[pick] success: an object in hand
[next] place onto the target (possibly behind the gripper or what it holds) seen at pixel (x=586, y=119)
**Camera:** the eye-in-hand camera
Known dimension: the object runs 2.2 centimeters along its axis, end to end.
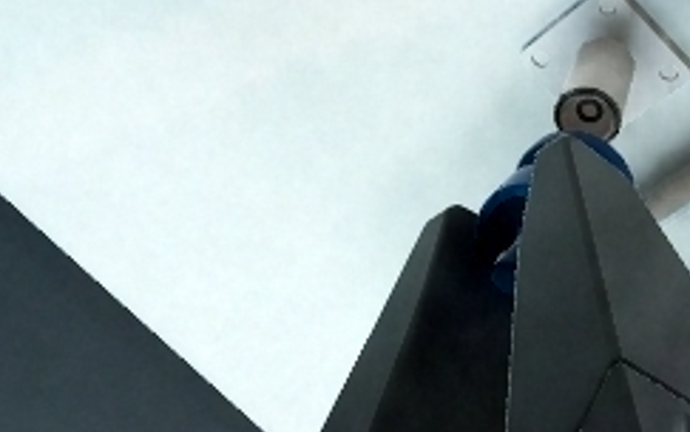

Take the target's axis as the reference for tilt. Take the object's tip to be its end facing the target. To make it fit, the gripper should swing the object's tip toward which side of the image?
Left
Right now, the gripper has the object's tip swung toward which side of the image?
Right
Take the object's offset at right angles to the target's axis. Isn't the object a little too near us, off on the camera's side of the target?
No
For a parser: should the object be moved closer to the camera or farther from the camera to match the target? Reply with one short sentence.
It should be moved closer to the camera.
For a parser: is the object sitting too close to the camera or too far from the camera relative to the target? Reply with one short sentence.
It is too far from the camera.
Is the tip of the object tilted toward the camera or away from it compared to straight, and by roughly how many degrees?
Away from the camera, 5°
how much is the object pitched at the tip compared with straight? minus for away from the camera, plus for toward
-5°
